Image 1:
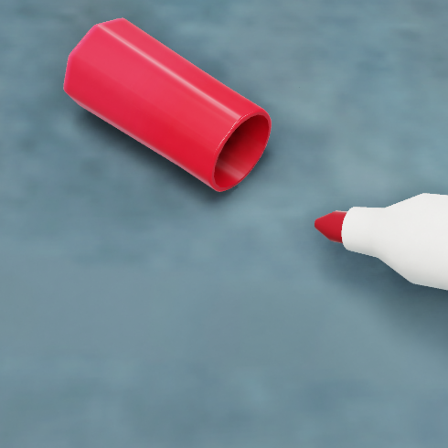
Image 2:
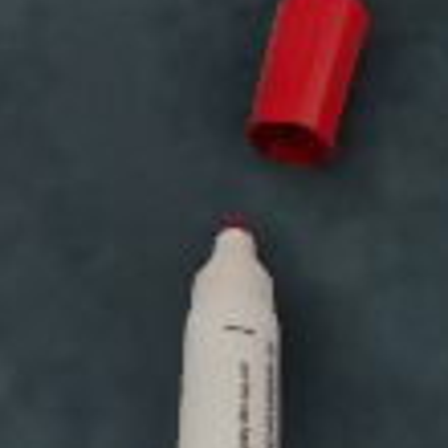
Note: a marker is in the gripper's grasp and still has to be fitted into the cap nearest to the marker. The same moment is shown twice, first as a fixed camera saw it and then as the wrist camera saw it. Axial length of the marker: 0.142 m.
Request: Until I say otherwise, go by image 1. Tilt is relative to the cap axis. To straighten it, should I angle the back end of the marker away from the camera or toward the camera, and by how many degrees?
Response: Away from the camera, 13 degrees
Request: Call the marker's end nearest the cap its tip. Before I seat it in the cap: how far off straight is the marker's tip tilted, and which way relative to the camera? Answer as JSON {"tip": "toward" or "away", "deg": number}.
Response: {"tip": "away", "deg": 13}
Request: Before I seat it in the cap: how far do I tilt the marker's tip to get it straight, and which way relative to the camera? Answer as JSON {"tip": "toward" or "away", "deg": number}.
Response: {"tip": "toward", "deg": 13}
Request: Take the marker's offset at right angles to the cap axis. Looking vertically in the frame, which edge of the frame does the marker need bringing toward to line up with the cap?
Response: The top edge
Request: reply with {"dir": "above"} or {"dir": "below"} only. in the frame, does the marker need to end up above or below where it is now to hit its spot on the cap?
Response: {"dir": "above"}
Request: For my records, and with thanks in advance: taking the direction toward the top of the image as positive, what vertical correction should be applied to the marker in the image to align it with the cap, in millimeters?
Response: +3.1 mm
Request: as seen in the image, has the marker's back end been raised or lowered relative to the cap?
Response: it's been raised.
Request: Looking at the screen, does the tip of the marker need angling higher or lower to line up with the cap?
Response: Higher
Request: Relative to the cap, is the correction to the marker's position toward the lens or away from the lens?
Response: Away from the lens
